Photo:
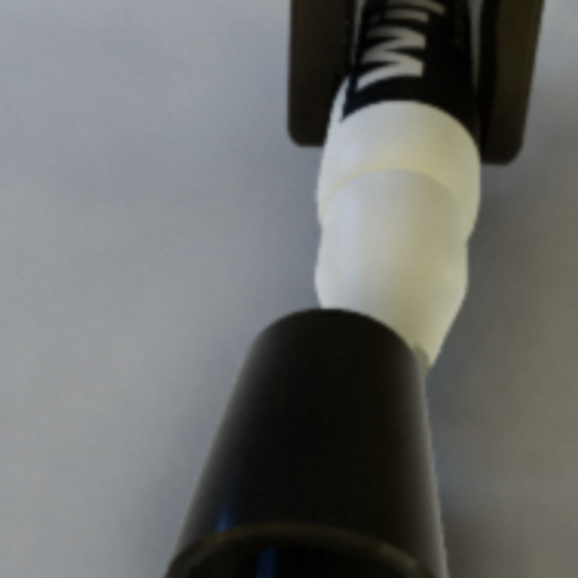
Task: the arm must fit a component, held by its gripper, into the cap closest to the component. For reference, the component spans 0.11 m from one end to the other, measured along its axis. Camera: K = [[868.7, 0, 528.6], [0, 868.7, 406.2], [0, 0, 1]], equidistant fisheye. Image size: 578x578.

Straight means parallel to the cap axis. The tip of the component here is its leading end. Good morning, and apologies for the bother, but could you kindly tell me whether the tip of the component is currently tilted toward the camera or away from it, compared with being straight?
Away
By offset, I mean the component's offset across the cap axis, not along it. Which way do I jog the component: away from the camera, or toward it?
toward
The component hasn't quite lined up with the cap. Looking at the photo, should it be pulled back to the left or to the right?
It should be pulled back to the left.
